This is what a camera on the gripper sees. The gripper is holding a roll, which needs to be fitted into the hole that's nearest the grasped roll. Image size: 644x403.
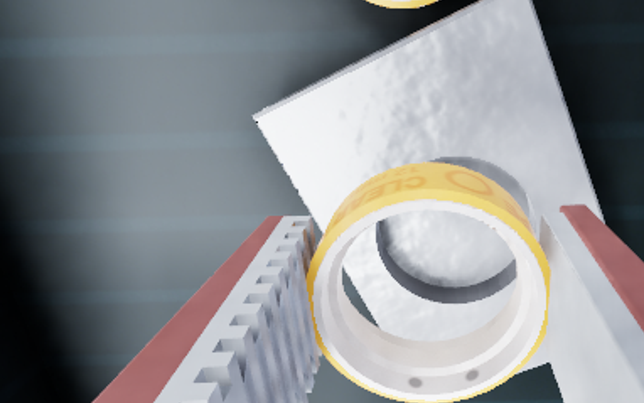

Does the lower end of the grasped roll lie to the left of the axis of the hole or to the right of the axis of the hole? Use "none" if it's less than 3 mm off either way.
left
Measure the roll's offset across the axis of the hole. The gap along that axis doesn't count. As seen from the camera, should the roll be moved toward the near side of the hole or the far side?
far
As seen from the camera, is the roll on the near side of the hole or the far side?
near
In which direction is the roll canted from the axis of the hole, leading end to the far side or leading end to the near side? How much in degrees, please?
0 degrees
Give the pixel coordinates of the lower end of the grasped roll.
(429,265)
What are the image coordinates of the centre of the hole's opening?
(455,235)
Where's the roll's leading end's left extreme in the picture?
(323,272)
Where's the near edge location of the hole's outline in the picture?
(451,156)
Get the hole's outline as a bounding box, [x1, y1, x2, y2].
[375, 156, 535, 304]
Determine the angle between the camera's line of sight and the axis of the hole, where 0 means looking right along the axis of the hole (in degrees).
24 degrees
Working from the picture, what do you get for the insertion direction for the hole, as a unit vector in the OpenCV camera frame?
[-0.01, -0.44, 0.90]
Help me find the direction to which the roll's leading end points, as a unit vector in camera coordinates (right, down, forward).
[-0.02, -0.44, 0.90]
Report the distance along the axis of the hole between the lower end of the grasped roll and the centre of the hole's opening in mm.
30.7 mm
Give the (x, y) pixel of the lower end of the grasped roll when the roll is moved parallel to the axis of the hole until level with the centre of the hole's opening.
(429,200)
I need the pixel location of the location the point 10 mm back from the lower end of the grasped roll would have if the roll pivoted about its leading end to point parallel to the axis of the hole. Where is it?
(429,297)
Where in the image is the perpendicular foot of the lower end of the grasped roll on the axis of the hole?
(463,308)
